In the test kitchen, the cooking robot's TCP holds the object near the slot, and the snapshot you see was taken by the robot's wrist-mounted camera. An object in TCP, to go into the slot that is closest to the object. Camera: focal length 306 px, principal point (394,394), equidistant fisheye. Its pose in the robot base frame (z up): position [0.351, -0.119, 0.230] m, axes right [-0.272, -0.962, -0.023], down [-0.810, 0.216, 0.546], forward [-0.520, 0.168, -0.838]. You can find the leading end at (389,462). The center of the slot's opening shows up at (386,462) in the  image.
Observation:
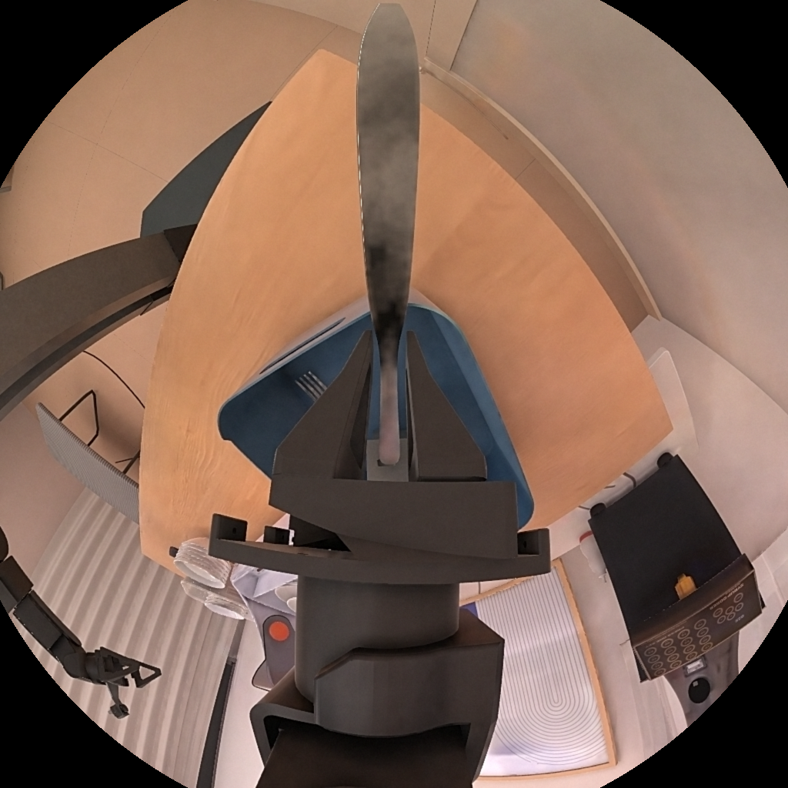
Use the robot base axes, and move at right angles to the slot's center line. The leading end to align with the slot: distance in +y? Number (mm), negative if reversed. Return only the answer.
2.0

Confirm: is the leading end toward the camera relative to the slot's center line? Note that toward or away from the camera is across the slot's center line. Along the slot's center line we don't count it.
Yes

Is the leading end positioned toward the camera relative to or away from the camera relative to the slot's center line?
Toward

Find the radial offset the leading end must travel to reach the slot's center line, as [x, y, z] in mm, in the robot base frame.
[3.1, 2.0, -4.7]

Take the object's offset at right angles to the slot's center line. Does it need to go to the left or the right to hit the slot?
left

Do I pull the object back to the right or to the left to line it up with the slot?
left

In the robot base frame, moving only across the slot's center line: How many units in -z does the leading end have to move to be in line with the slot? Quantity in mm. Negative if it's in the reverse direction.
4.7

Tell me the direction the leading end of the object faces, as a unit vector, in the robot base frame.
[-0.91, 0.27, -0.31]

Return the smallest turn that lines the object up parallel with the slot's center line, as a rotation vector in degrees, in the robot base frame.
[-3, -9, 0]

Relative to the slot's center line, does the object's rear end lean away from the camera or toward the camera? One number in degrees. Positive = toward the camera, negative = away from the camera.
-10

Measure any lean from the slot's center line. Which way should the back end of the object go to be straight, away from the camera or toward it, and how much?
Toward the camera, 10 degrees.
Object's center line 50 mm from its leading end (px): (389,426)
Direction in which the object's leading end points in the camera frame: [-0.01, 0.63, 0.78]

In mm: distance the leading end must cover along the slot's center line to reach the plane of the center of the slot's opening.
Hard to tell from this far: about 9 to 35 mm. A closer look would settle it.
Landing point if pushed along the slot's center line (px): (389,468)
